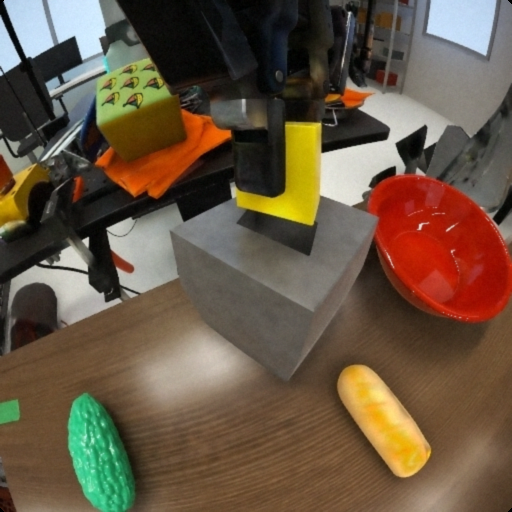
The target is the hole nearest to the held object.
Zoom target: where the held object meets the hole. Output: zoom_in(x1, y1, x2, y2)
zoom_in(190, 160, 360, 330)
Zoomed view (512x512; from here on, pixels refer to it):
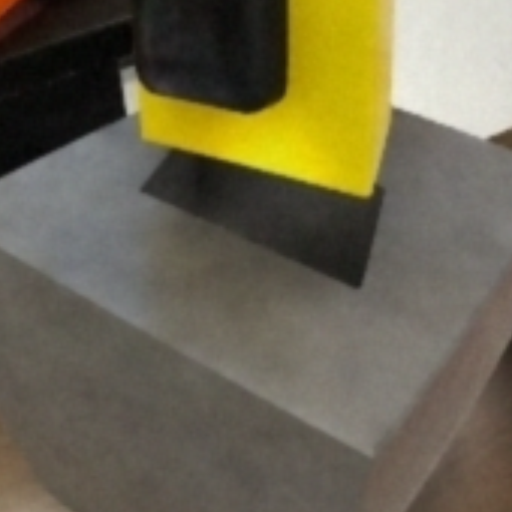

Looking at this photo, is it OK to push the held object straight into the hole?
No. Swing the held object's rear end 6° right and 4° toward the camera, pivoting on its leading end. Then slide it straight in.

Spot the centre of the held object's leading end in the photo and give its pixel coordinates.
(268, 130)

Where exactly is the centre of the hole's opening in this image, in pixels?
(266, 188)

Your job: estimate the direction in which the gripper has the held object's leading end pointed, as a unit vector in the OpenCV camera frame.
[0.06, 0.83, 0.55]

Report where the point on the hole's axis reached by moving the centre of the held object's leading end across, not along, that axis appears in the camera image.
(271, 131)

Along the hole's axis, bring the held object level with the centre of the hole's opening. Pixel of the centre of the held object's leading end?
(263, 187)
